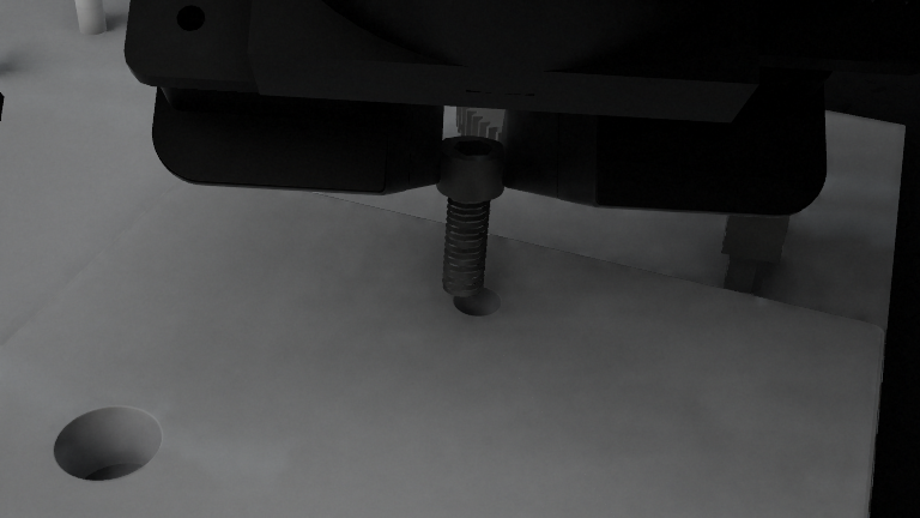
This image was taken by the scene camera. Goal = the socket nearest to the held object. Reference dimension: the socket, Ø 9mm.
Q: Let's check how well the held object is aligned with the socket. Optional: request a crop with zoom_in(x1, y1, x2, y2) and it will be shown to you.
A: zoom_in(340, 140, 570, 370)
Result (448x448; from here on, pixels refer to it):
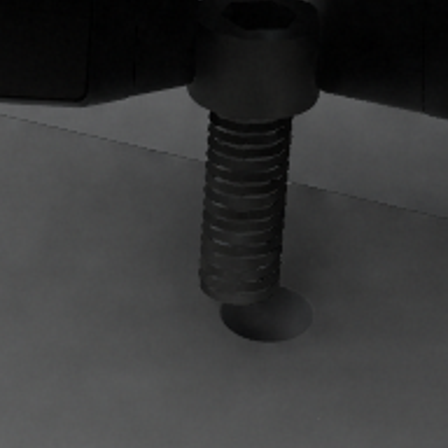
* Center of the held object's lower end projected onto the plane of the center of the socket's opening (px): (236, 321)
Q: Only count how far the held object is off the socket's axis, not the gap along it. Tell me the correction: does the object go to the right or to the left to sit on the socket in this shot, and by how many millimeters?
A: To the right, 3 millimeters
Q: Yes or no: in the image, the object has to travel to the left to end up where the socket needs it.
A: No
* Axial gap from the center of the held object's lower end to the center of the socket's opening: 0.004 m
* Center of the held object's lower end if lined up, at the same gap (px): (269, 275)
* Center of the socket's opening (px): (267, 312)
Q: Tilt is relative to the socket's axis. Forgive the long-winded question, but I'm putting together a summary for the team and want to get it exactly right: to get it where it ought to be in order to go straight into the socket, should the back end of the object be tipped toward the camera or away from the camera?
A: Toward
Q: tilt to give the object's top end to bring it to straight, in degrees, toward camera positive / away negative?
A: +9°
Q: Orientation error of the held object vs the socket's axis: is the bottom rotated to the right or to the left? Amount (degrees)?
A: 1° left
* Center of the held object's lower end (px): (238, 285)
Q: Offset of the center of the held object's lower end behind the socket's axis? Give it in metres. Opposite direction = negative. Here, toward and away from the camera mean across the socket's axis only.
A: -0.002
